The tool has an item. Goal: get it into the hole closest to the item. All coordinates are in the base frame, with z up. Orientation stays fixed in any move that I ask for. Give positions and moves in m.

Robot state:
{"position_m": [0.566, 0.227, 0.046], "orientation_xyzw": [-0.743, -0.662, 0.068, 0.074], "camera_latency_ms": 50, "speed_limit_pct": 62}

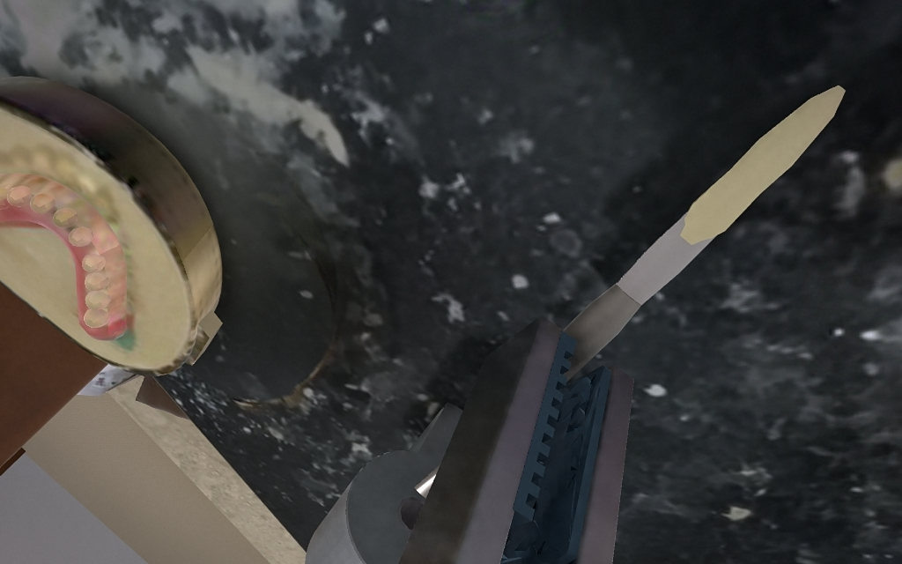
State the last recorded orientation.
[-0.743, -0.662, 0.068, 0.074]
